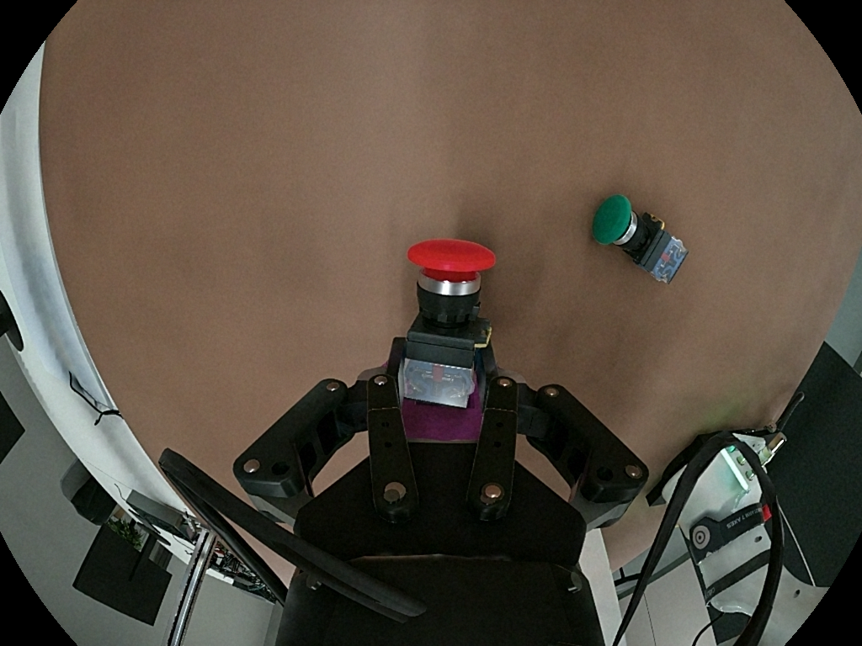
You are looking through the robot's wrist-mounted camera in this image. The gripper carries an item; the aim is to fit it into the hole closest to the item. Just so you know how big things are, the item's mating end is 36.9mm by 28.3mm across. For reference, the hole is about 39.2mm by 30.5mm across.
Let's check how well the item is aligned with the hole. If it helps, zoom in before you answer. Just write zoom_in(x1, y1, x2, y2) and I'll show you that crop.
zoom_in(270, 230, 630, 590)
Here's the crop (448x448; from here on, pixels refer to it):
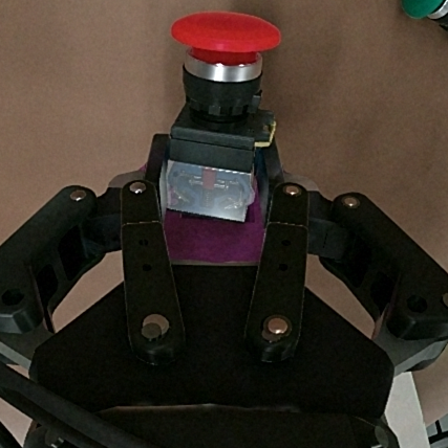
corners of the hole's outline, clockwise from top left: (183, 180), (251, 185), (255, 222), (179, 218)

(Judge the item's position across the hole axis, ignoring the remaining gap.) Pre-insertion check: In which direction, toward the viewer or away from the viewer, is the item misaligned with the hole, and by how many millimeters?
Toward the viewer, 33.0 mm

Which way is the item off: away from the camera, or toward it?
toward

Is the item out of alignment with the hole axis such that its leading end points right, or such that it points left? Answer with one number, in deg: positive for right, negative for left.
+1
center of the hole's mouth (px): (217, 200)
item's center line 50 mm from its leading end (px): (220, 95)

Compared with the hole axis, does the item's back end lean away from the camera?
yes

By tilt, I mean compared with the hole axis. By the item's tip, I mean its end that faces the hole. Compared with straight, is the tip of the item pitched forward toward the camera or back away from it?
The tip is pitched forward toward the camera.
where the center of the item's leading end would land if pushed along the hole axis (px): (206, 245)
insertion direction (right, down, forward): [-0.06, 0.86, 0.51]
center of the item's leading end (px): (211, 200)
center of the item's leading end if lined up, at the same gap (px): (223, 157)

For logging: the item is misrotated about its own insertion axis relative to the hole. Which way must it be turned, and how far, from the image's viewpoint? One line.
counterclockwise 10 degrees

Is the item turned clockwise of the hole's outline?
Yes.

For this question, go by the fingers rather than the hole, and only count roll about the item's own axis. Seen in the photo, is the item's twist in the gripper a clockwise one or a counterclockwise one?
It's a clockwise twist.

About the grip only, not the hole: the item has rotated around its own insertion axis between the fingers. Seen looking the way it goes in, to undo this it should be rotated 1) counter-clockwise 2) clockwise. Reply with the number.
1
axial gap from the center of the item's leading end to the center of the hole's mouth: 30.0 mm
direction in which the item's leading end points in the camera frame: [-0.06, 0.89, 0.44]

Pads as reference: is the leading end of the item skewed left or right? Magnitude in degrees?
left, 3 deg
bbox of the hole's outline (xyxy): [179, 180, 255, 222]
